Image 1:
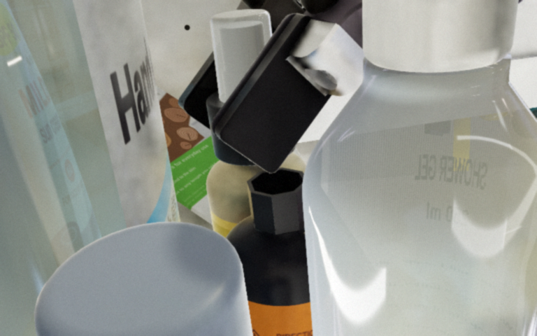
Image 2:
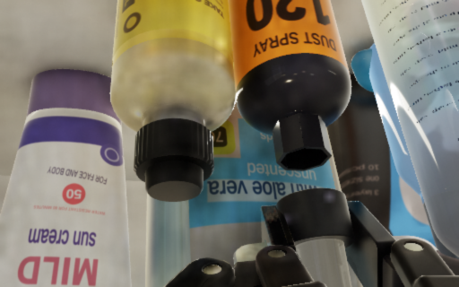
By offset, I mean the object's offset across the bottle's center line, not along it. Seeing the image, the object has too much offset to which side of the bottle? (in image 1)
The left
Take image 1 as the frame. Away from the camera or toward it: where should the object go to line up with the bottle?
Away from it
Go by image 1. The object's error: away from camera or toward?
Toward the camera.
